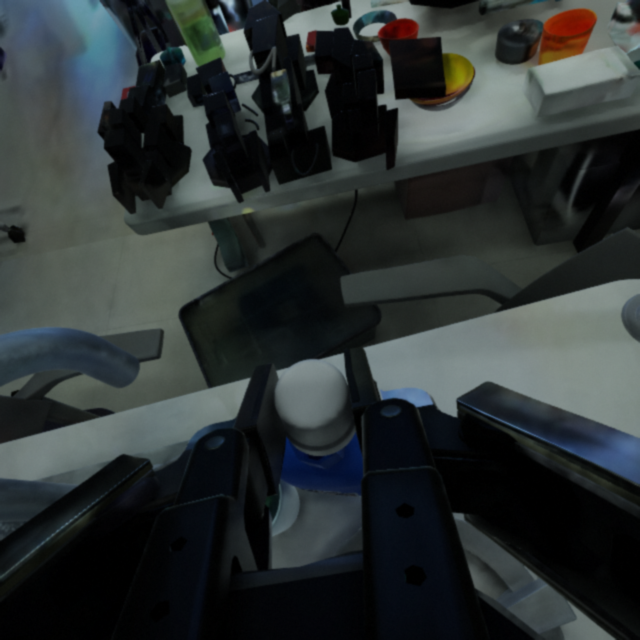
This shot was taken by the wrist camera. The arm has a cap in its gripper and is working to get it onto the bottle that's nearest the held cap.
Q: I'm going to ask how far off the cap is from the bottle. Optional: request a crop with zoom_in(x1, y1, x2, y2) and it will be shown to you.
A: zoom_in(260, 350, 390, 480)
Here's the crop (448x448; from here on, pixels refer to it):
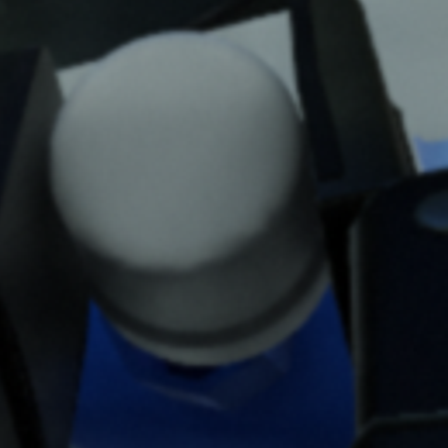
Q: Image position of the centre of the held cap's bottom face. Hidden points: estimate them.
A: (209, 230)
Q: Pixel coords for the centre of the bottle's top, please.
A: (187, 299)
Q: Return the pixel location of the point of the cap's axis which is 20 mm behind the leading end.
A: (178, 156)
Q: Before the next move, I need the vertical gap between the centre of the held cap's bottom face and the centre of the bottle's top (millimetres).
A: 20 mm
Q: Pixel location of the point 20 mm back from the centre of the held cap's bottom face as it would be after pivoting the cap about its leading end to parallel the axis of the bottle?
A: (163, 180)
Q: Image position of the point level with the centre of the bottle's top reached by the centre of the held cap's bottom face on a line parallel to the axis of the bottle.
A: (243, 268)
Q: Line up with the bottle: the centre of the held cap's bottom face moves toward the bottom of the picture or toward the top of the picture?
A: down
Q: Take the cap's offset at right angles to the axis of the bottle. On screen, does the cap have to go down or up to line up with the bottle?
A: Down
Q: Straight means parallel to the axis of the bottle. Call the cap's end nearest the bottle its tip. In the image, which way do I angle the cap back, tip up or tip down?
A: Tip up
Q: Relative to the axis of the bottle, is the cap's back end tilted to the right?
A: yes
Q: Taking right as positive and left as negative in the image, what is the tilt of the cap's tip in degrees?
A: -3°
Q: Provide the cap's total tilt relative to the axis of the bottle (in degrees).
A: 7°
